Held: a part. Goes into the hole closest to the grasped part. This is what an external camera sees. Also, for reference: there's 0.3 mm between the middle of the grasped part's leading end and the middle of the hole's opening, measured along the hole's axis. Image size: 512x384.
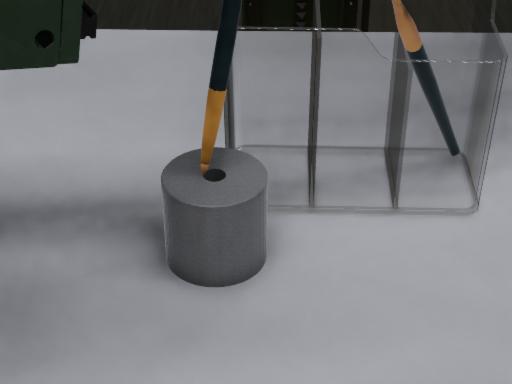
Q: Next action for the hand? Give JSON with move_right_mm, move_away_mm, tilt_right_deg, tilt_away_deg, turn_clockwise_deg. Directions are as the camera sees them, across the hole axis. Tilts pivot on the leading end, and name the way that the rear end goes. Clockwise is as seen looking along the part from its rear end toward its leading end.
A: {"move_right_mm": 5.0, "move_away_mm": 0.5, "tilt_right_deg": -10, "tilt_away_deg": -5, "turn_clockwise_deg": 0}
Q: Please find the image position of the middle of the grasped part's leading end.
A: (202, 175)
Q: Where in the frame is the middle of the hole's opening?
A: (214, 175)
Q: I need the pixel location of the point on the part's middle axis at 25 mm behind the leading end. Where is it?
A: (211, 124)
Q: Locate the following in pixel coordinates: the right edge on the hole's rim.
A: (225, 174)
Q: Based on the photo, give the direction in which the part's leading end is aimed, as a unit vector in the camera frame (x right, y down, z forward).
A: [-0.18, 0.86, 0.48]
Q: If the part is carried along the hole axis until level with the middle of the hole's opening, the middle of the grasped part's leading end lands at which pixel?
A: (202, 176)
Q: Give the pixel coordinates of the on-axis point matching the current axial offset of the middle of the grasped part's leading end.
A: (214, 174)
